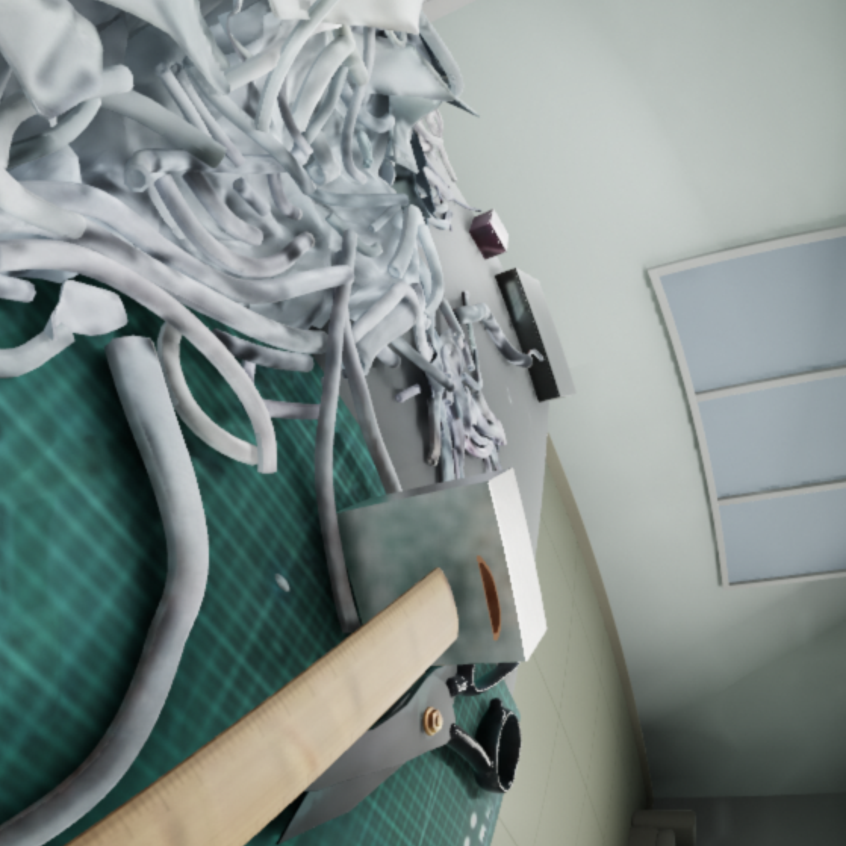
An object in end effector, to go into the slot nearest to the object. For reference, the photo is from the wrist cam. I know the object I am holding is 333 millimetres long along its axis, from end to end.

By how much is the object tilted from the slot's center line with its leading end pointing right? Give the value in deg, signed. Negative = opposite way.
2
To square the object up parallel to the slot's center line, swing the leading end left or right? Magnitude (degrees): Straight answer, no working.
2 deg left
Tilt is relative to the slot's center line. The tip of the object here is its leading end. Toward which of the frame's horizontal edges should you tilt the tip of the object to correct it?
Toward the bottom edge
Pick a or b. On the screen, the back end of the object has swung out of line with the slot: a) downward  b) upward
a
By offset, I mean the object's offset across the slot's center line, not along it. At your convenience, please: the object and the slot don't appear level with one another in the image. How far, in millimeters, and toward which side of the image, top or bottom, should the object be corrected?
Toward the bottom, 1.4 mm
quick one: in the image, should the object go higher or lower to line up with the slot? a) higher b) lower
b
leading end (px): (450, 602)
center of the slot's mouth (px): (492, 598)
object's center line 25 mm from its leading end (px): (419, 631)
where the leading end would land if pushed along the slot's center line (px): (468, 586)
